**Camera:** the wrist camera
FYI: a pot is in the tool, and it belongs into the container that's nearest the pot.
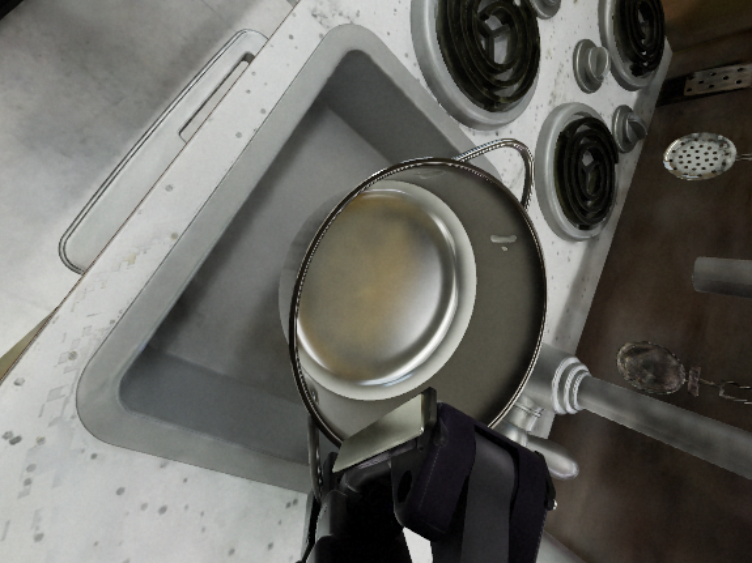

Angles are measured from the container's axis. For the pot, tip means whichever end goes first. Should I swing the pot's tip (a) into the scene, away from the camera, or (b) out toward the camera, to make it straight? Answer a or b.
b
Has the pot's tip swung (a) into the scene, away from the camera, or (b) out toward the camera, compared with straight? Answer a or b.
a
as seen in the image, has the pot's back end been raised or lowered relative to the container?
it's been lowered.
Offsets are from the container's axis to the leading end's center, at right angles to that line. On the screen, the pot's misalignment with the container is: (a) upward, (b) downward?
(b) downward
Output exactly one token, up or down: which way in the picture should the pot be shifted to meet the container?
up
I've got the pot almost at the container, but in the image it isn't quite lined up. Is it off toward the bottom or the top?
bottom
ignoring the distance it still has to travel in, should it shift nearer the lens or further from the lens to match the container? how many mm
nearer the lens, 5.2 mm
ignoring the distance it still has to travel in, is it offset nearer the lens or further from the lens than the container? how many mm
further from the lens, 5.2 mm
